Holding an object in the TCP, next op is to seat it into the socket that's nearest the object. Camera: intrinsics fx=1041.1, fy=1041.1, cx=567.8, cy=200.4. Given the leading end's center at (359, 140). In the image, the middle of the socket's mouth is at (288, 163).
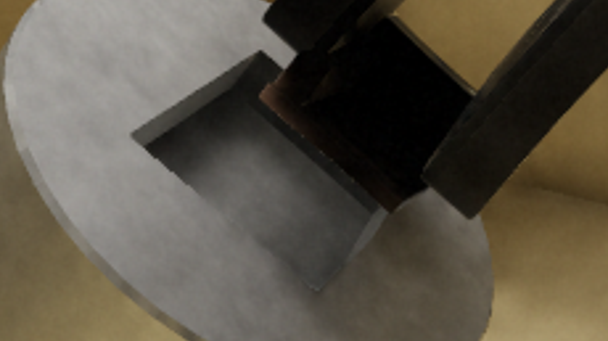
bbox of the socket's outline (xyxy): [128, 48, 413, 300]
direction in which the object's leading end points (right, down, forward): [-0.67, 0.70, 0.24]
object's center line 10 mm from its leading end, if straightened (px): (416, 78)

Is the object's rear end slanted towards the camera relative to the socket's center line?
no

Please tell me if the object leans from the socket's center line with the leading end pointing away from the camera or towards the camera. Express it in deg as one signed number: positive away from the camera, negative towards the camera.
-12

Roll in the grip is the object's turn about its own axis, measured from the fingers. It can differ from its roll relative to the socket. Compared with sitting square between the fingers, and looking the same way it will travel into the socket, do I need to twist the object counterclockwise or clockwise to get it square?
counterclockwise

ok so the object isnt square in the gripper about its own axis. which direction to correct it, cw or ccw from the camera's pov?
ccw

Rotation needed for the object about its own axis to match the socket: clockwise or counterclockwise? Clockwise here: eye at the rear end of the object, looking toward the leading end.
counterclockwise

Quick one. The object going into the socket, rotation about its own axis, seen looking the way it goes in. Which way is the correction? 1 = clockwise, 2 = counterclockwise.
2

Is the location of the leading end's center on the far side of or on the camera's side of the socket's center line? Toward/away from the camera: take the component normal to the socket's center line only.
far side

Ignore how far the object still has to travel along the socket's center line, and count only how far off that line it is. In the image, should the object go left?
Yes

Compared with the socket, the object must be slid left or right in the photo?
Left
